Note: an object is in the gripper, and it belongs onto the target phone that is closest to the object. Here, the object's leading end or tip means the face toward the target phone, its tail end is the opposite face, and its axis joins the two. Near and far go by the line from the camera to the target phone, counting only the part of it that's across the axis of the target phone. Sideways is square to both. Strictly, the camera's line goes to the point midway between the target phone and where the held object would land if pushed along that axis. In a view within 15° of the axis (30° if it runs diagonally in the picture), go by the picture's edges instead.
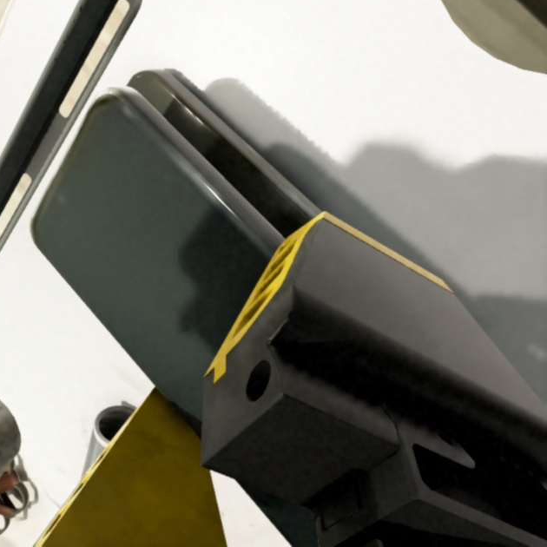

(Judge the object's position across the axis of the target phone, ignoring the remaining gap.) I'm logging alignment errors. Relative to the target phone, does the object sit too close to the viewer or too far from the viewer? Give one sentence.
It sits too close to the viewer.
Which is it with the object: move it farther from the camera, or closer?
Move it farther from the camera, 7.9 mm.
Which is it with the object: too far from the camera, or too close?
Too close to the camera, 7.9 mm.
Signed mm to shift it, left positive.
5.0 mm
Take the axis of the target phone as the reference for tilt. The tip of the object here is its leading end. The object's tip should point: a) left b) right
a
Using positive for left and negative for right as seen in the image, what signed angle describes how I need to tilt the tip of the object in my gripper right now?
6°
